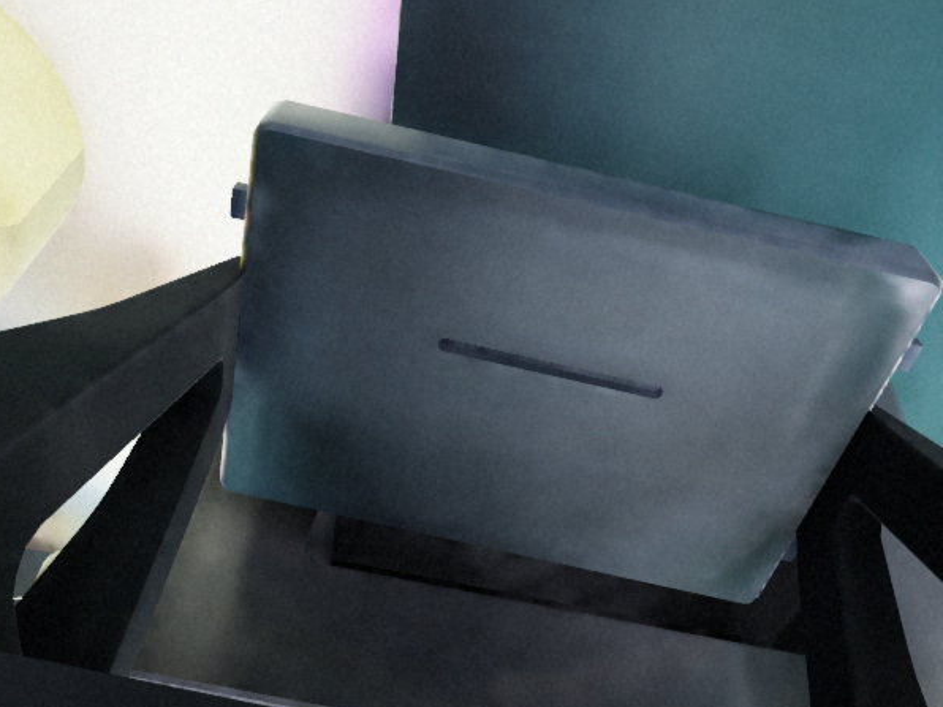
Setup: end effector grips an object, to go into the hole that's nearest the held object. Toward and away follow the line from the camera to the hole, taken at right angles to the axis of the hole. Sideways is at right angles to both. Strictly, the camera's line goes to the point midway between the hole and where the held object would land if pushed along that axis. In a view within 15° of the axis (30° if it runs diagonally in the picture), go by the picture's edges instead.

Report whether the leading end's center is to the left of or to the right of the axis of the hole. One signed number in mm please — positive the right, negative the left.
-17

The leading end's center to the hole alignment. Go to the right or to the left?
right

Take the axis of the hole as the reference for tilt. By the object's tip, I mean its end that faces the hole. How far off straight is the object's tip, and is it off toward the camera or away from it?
8°, toward the camera

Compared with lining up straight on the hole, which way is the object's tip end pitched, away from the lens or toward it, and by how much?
Toward the lens, 8°

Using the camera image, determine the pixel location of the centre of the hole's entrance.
(593, 554)

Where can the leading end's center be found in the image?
(490, 510)

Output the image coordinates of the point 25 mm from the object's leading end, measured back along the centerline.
(534, 379)

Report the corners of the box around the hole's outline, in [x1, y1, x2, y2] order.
[307, 459, 884, 661]

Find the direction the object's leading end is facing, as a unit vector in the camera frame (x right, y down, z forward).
[-0.20, 0.81, 0.55]

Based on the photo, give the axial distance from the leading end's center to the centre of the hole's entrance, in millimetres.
6

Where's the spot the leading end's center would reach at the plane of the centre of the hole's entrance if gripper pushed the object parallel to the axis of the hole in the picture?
(483, 536)
